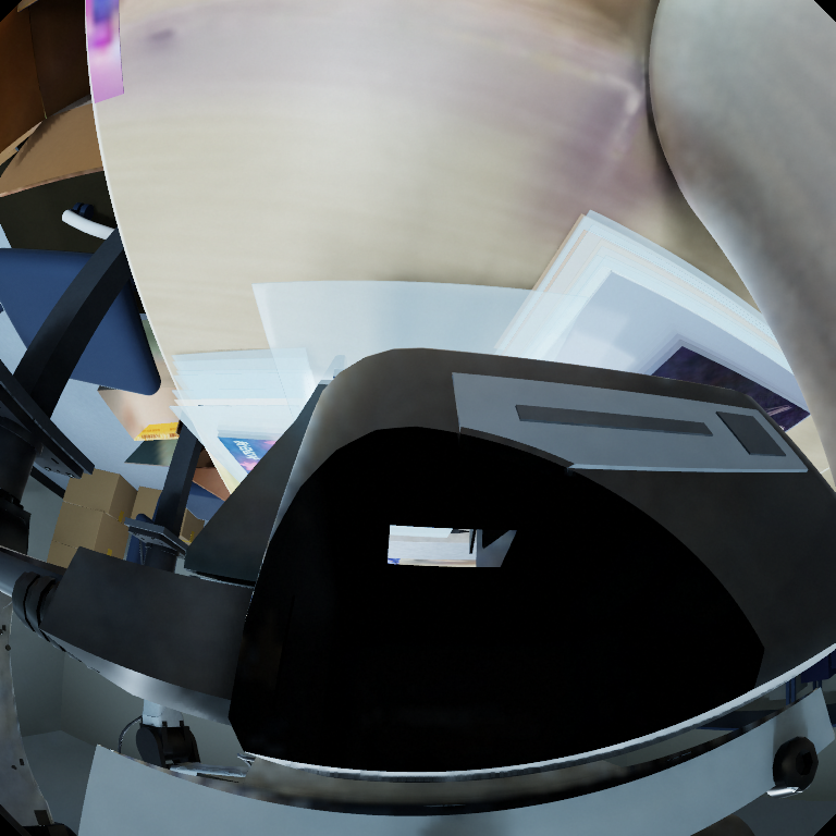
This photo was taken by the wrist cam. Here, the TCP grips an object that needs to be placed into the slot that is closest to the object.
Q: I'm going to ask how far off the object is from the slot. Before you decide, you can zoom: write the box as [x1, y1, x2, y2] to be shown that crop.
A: [180, 140, 600, 560]
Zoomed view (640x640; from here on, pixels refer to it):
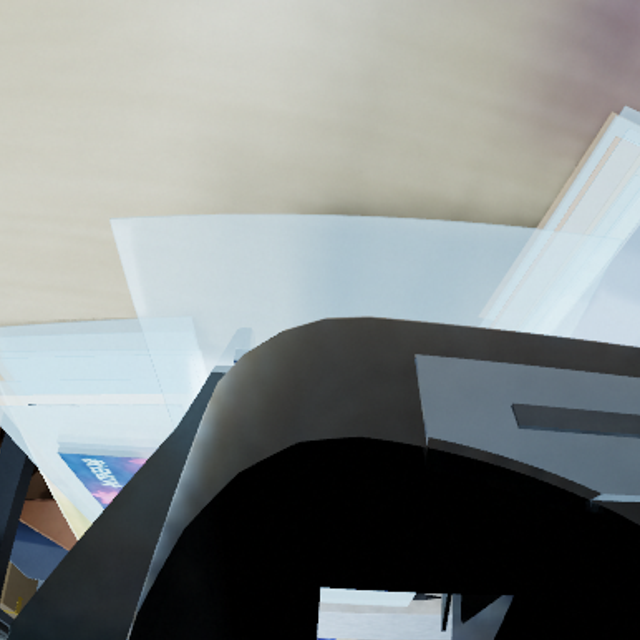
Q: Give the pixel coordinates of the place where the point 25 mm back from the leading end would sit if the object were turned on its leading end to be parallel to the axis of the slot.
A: [320, 586]
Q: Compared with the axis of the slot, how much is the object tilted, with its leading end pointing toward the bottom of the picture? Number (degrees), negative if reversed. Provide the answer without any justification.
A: 0
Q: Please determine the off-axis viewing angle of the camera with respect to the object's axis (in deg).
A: 15
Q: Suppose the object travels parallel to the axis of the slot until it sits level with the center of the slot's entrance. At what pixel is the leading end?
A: [325, 617]
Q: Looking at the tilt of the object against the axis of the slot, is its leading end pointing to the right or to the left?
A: left
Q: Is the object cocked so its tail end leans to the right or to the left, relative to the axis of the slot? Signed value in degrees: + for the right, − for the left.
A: +4
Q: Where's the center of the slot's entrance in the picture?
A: [365, 596]
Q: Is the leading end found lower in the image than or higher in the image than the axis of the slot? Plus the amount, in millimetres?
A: 11.2 mm lower
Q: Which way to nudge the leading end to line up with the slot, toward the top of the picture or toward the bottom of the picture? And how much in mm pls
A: 11.2 mm up
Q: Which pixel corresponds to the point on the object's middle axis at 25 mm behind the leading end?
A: [324, 586]
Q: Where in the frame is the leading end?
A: [322, 602]
